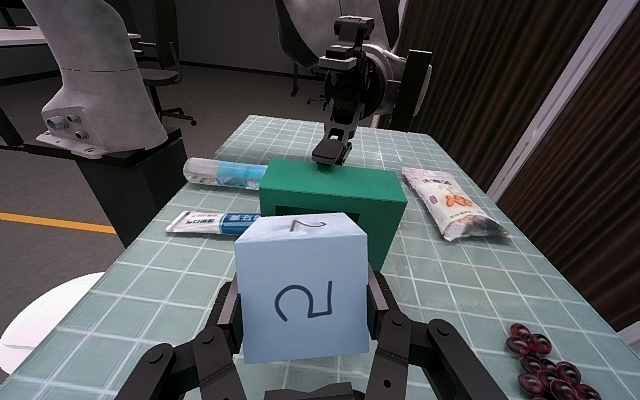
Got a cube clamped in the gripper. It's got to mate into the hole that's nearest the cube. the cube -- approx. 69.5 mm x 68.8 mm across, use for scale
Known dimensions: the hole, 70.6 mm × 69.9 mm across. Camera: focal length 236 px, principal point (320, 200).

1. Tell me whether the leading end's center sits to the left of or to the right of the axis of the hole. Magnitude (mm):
left, 7.6 mm

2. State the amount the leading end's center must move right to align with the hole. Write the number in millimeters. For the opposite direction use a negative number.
7.6

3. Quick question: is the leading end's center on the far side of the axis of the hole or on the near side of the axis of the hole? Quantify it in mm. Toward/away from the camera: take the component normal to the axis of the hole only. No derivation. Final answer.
near side, 3.3 mm

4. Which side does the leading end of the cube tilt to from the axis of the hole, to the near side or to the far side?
far side

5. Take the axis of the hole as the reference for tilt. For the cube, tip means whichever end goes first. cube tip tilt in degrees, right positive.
-3

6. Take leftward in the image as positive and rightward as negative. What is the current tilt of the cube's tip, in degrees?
3°

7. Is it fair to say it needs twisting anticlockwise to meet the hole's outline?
No

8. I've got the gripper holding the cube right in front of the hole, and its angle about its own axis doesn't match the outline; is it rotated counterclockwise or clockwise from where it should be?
It's rotated 7° counterclockwise from where it should be.
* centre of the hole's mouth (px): (314, 238)
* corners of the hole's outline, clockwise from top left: (275, 205), (360, 213), (346, 266), (276, 260)
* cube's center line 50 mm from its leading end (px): (304, 283)
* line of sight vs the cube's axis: 20 degrees
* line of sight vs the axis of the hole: 46 degrees
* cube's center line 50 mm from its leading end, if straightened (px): (296, 314)
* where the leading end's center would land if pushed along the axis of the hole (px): (306, 235)
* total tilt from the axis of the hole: 31 degrees
